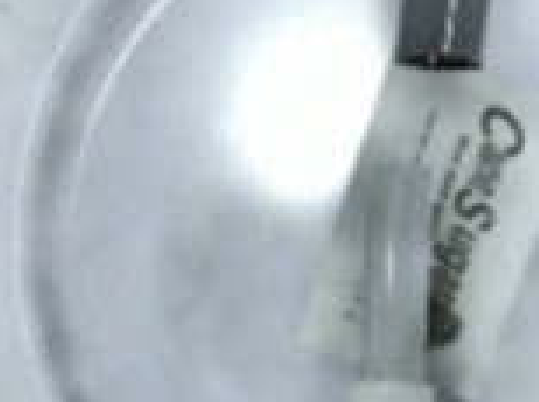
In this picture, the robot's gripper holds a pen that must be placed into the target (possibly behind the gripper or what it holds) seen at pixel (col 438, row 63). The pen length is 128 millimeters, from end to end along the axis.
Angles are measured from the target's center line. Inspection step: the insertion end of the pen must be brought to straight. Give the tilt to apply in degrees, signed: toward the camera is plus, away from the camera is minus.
15°

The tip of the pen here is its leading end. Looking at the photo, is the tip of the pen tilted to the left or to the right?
To the left.

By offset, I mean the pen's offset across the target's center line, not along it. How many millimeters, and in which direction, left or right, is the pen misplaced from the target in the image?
3.9 mm, left

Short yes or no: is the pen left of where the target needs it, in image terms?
Yes

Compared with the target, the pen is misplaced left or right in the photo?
Left
